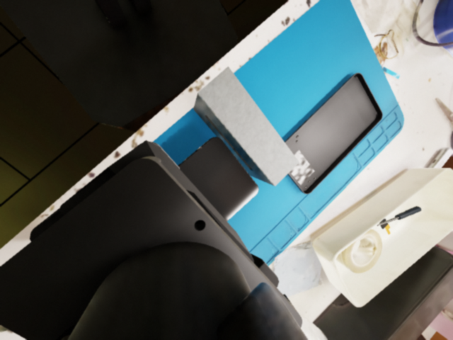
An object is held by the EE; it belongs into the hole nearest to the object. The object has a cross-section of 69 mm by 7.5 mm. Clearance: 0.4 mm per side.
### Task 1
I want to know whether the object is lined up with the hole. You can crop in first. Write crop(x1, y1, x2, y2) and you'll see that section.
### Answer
crop(160, 60, 300, 200)
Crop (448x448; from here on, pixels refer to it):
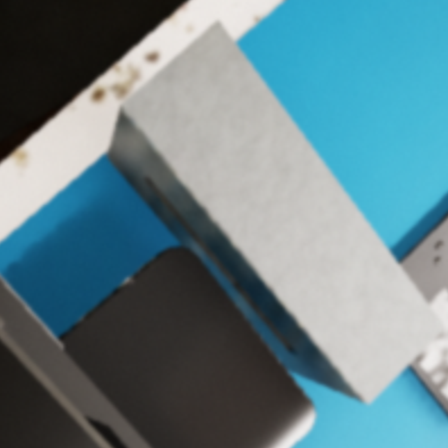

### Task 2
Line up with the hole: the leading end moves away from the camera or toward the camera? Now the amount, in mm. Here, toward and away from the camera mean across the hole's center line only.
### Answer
Hard to tell from this view: somewhere between 4 mm toward and 9 mm away. I'd look again from closer, or from another side.

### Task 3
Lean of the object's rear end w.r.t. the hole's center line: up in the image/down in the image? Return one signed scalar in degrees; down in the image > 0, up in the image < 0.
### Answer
-2

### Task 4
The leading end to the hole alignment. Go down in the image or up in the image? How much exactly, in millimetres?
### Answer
up, 19 mm
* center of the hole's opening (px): [224, 270]
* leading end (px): [253, 330]
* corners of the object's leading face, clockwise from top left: [183, 244], [188, 243], [320, 410], [310, 405]
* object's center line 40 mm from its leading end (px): [150, 421]
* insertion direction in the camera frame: [0.72, -0.68, 0.09]
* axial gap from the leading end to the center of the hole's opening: 6 mm
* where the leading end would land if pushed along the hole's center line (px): [269, 315]
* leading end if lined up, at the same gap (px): [209, 284]
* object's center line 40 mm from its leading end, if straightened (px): [154, 425]
